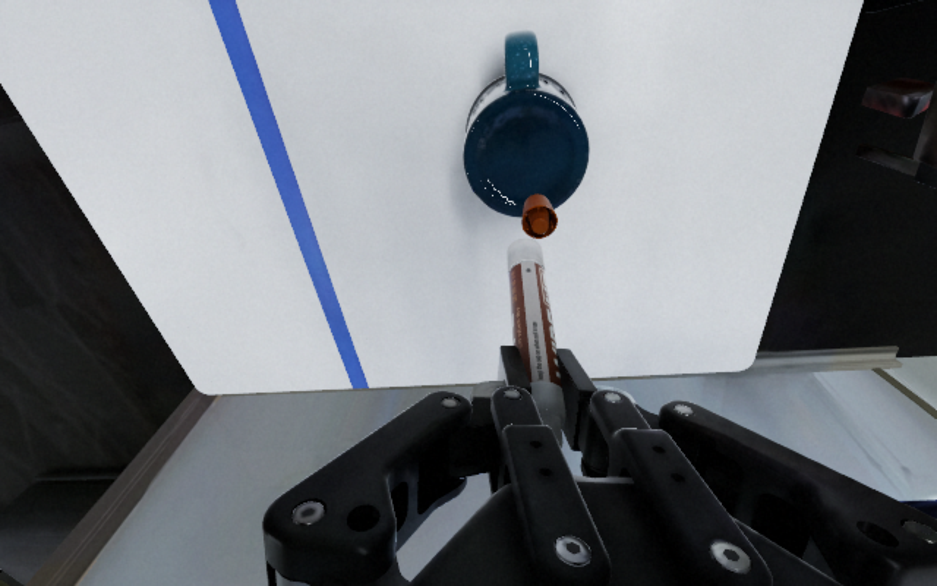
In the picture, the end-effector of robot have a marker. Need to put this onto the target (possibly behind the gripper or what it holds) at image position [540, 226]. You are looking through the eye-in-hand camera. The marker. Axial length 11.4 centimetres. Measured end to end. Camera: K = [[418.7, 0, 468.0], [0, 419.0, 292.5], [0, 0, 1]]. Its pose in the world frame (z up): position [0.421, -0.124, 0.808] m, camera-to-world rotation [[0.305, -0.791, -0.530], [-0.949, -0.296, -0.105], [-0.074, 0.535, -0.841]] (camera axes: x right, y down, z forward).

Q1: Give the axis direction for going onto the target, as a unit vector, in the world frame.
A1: [0.00, 0.00, -1.00]
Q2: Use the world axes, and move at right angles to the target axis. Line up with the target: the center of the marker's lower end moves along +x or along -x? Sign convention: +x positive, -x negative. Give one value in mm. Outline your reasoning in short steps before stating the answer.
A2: Move right ≈ 9.5 mm, along [0.48, -0.87, 0.00]
Move farther from the camera ≈ -8.0 mm, along [-0.87, -0.48, 0.00]
x: 9.5 × 0.48 + -8.0 × -0.87 = 11.5 mm
Answer: 11.5
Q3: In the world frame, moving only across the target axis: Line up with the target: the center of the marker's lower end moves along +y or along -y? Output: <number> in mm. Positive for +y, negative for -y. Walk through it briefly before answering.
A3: Move right ≈ 9.5 mm, along [0.48, -0.87, 0.00]
Move farther from the camera ≈ -8.0 mm, along [-0.87, -0.48, 0.00]
y: 9.5 × -0.87 + -8.0 × -0.48 = -4.4 mm
Answer: -4.4
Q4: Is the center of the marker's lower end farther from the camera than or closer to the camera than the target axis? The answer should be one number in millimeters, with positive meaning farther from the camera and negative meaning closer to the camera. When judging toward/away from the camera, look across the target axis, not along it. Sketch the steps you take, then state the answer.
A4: Leading end at (524, 252), target at (540, 226)
Gap along the axis ≈ 9.9 mm
Pushed straight on, it lands at (523, 243)
Its miss has a component of 14.1 px farther from the camera
Scale that way ≈ 1.77 px/mm
Offset = 14.1 / 1.77 = 8.0 mm
Answer: 8.0
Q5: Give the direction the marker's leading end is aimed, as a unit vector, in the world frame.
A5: [0.20, 0.11, -0.97]
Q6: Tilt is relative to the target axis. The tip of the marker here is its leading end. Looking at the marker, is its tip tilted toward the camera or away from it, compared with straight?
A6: toward
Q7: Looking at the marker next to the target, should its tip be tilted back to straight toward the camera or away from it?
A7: Its tip should be tilted back away from the camera.
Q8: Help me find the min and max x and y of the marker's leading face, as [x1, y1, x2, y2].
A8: [506, 238, 542, 265]
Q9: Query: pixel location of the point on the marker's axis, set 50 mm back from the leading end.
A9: (532, 329)
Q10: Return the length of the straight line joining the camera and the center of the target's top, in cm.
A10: 21.9 cm
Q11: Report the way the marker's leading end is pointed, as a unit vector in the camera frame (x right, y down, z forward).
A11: [0.02, -0.71, 0.70]
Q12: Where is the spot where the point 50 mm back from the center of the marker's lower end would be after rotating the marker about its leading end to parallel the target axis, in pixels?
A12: (529, 308)
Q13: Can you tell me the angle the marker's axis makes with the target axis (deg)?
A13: 13°
